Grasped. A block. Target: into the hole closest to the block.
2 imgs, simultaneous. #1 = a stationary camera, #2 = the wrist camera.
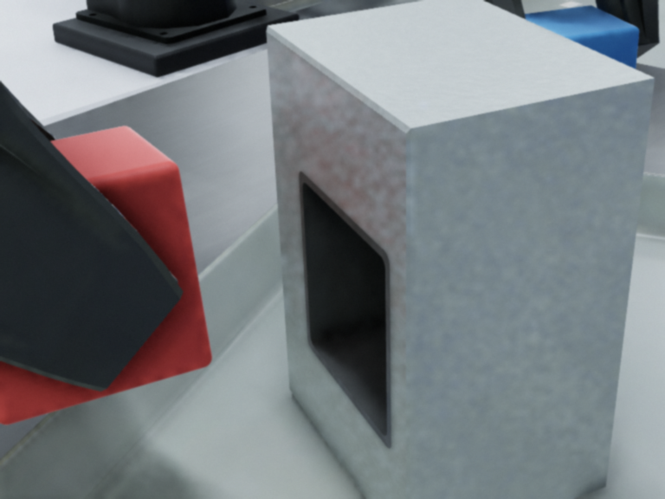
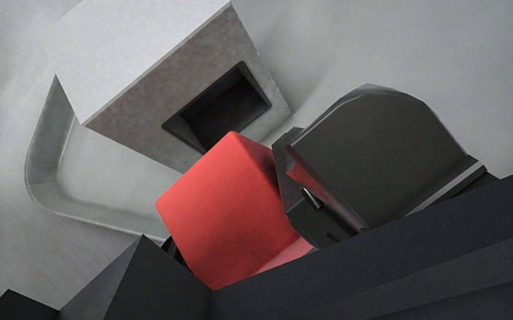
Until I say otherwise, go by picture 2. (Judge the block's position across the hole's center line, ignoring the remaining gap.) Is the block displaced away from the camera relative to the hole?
No
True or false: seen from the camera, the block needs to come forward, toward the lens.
False
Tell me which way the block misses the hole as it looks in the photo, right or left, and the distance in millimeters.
Left, 14 millimeters
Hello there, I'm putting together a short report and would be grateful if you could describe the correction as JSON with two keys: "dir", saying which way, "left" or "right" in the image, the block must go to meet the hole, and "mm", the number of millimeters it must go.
{"dir": "right", "mm": 14}
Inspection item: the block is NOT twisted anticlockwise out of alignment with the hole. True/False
False
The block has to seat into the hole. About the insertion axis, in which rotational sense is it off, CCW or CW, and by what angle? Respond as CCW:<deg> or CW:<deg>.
CCW:9.4
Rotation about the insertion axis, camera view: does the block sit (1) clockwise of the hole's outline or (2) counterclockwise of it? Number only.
2
